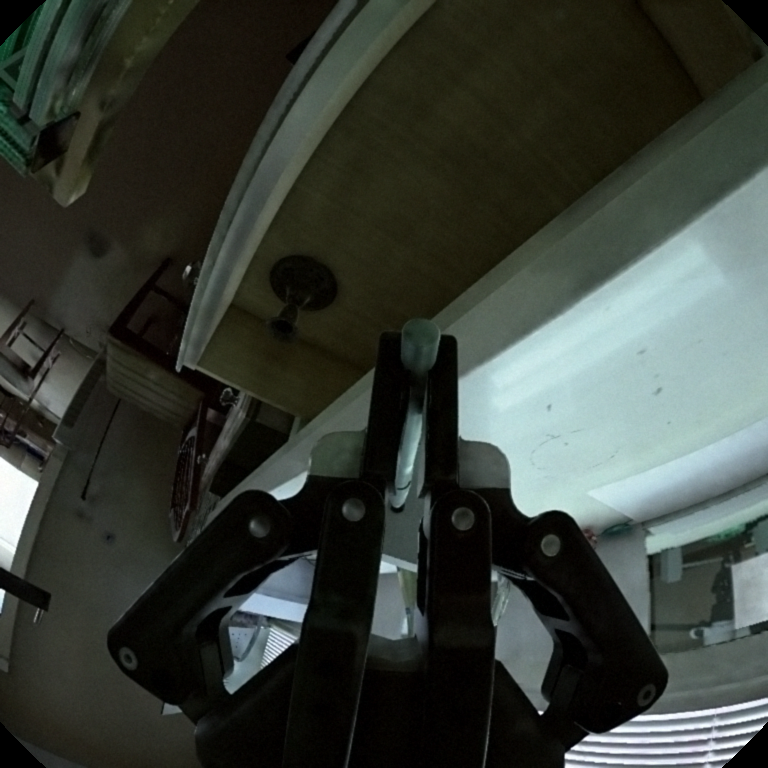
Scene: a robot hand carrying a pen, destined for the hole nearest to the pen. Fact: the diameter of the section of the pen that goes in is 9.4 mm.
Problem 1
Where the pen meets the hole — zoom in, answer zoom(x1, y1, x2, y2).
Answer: zoom(350, 450, 450, 550)
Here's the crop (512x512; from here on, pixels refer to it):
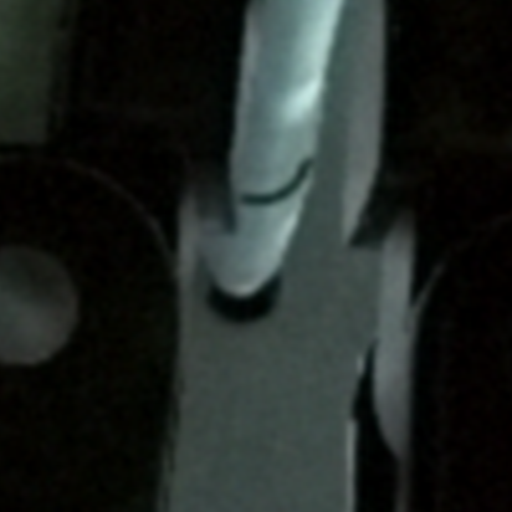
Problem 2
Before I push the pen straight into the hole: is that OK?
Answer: Not yet. Tilt the pen's back end 4° away from the camera, pivoting on its leading end. Move the pen 0.6 mm right and 2.9 mm away from the camera. Then slide it straight in.
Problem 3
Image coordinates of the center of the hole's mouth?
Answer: (241, 285)
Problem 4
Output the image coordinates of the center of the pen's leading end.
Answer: (239, 270)
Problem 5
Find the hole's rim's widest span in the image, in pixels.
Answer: 81 px
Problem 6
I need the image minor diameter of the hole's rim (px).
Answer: 76 px
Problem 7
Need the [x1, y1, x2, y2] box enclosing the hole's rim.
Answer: [201, 247, 281, 323]
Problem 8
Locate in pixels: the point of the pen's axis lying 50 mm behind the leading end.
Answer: (257, 154)
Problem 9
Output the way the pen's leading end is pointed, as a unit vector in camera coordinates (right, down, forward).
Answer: [0.00, 0.53, 0.85]
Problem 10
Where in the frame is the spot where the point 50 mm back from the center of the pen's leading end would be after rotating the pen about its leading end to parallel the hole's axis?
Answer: (264, 118)
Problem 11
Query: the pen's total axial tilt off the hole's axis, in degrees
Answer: 4°
